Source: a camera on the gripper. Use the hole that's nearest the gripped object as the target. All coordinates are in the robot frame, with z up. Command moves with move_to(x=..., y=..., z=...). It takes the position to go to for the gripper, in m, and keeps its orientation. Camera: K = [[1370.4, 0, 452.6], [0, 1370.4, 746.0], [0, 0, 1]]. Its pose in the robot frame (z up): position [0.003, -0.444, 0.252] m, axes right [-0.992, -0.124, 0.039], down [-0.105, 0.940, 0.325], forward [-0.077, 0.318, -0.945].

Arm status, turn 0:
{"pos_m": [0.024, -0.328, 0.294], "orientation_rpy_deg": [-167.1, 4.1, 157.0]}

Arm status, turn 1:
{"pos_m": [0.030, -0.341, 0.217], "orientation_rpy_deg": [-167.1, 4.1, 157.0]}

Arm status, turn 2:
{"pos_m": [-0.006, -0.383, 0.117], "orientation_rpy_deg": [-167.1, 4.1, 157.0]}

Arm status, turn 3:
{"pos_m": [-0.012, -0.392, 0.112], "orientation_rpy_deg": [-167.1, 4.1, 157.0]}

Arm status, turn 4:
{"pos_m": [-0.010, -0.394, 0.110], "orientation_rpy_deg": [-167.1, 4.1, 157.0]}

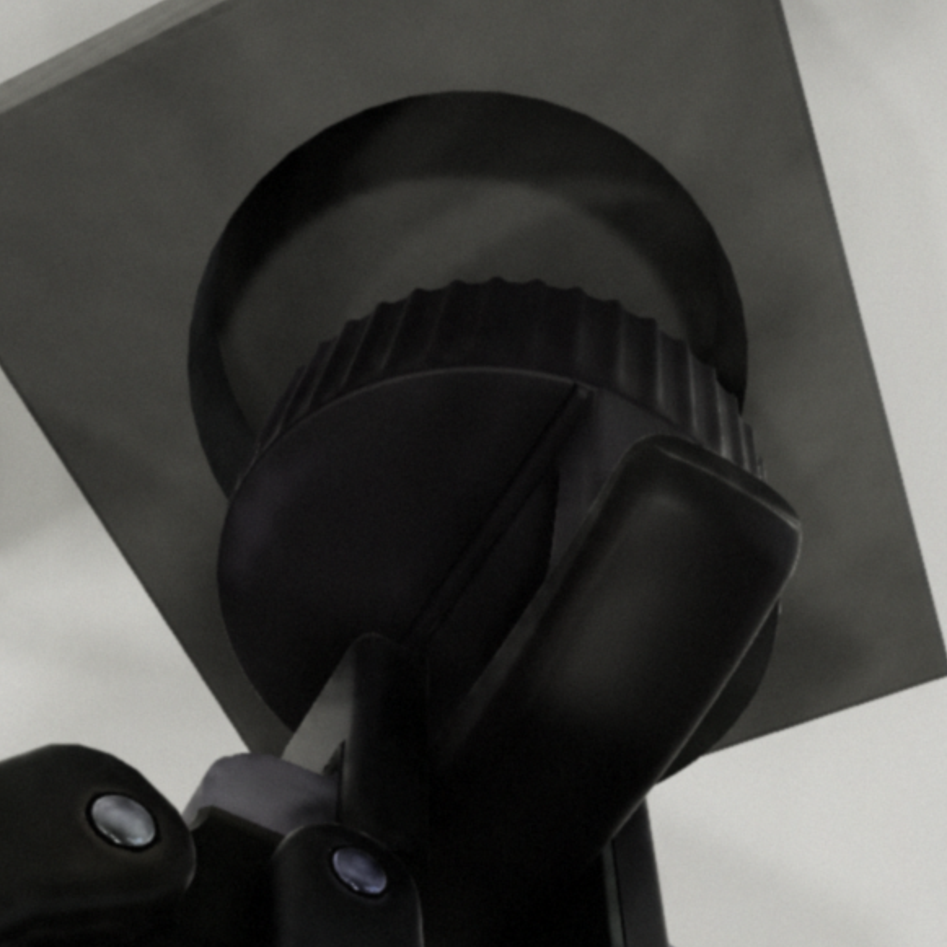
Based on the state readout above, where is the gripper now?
[-0.010, -0.394, 0.110]
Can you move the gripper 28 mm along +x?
move_to(x=0.018, y=-0.394, z=0.110)
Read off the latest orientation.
[-167.1, 4.1, 157.0]
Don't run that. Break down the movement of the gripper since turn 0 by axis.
[-0.034, -0.066, -0.184]
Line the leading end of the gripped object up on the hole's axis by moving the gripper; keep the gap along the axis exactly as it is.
move_to(x=-0.003, y=-0.408, z=0.114)
